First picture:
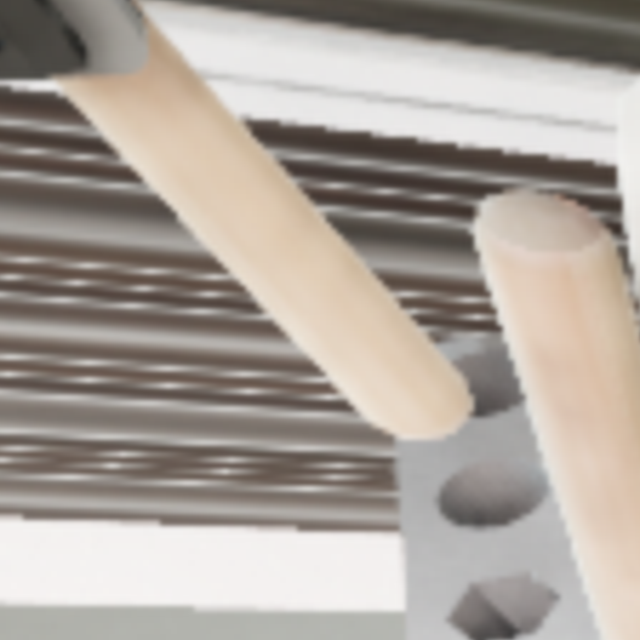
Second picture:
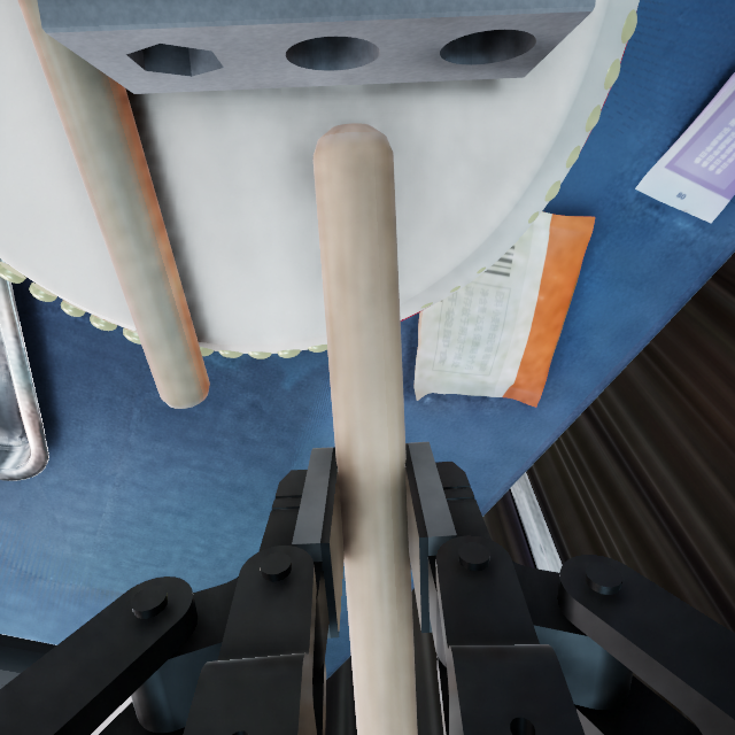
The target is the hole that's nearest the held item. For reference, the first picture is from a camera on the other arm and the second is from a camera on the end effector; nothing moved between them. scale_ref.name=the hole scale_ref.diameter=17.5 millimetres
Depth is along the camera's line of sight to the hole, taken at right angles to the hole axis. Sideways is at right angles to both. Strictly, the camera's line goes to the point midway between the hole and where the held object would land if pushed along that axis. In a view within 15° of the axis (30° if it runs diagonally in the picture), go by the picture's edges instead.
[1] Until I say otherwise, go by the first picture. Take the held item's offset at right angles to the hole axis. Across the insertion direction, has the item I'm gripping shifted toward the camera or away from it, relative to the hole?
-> It has shifted away from the camera.
